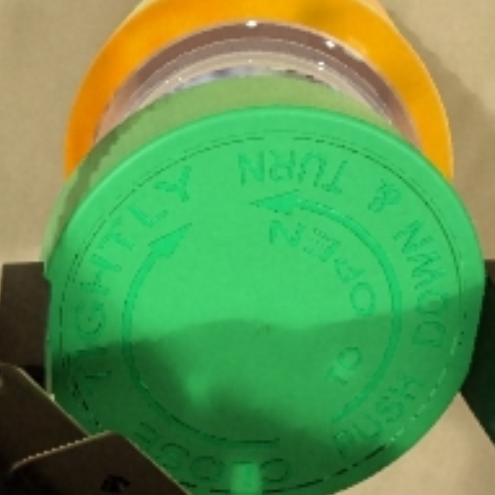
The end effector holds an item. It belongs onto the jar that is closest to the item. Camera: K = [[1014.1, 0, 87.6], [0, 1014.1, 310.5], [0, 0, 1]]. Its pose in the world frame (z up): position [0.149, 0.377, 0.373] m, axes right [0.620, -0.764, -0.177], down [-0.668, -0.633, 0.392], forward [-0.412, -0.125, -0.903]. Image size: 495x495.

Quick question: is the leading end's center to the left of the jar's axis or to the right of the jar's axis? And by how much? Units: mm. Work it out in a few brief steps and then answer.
Leading end at (243, 281), jar at (249, 225)
Gap along the axis ≈ 30.1 mm
Pushed straight on, it lands at (249, 225)
Its miss has a component of 0.3 px left
Scale that way ≈ 5.11 px/mm
Offset = 0.3 / 5.11 = 0.1 mm
Answer: 0.1 mm left
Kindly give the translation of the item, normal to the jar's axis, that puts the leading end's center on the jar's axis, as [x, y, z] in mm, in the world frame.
[0.1, 0.0, 0.0]
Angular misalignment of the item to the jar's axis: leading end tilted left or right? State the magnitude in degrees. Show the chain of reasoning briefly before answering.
Leading end at (243, 281)
10 mm back along its center line: (252, 305)
If it were straight, that would be at (240, 303)
The difference has a component of 12.3 px right
At about 6.23 px/mm, that's 12.3 / 6.23 = 2.0 mm
Its tail end leans asin(2.0 / 10) = 12° that way, so its leading end points left
Answer: 12° left
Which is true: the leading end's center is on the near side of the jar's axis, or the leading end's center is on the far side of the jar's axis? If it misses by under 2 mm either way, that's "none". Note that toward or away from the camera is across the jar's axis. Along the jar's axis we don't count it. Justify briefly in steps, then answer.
Leading end at (243, 281), jar at (249, 225)
Gap along the axis ≈ 30.1 mm
Pushed straight on, it lands at (249, 225)
Its miss has a component of 0.4 px to the far side
Scale that way ≈ 4.82 px/mm
Offset = 0.4 / 4.82 = 0.1 mm
Answer: none
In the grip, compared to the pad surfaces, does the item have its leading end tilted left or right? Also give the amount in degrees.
0°
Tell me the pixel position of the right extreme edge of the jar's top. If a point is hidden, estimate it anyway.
(411, 239)
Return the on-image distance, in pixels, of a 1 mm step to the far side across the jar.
4.8
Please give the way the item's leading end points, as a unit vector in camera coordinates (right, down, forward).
[-0.02, -0.42, 0.91]
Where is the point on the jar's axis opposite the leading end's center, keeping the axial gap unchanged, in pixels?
(243, 280)
